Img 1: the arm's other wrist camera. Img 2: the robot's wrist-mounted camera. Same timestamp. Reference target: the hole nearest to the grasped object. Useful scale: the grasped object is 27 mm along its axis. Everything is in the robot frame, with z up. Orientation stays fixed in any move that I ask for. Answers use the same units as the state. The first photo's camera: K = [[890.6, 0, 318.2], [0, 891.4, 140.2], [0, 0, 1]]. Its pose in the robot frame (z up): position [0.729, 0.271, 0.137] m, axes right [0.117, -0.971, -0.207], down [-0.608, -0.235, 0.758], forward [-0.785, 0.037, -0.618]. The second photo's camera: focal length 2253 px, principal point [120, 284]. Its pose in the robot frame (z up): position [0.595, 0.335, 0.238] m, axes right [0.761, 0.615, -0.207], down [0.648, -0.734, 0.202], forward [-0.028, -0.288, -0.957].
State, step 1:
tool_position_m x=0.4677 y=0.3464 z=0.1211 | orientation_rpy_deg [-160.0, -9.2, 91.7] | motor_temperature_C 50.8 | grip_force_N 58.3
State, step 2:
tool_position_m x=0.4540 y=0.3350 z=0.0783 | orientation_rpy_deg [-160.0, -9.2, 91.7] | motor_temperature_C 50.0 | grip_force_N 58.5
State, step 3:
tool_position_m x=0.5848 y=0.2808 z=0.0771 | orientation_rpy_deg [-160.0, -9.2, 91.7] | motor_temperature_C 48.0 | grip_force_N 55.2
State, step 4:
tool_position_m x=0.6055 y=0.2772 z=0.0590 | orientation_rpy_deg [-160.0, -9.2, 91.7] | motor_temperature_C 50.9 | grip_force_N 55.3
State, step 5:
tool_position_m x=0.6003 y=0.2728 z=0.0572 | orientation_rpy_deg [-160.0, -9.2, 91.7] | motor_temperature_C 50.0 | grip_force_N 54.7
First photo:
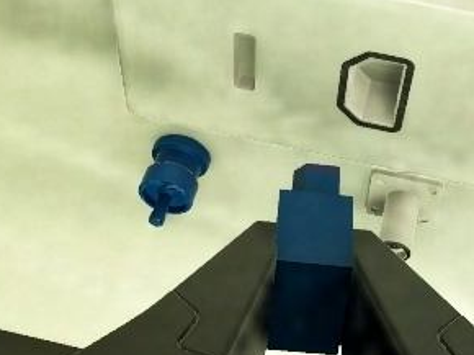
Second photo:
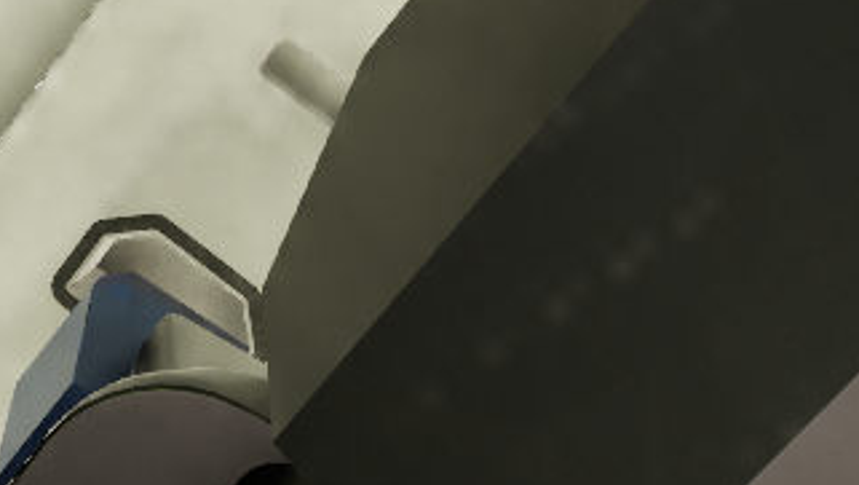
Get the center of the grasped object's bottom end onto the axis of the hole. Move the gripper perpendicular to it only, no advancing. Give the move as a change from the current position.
x=-0.0020 y=-0.0064 z=0.0000

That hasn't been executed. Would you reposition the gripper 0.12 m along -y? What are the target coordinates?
x=0.6003 y=0.1528 z=0.0572

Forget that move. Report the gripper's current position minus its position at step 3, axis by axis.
x=0.0155 y=-0.0080 z=-0.0199

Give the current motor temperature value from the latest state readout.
50.0 C
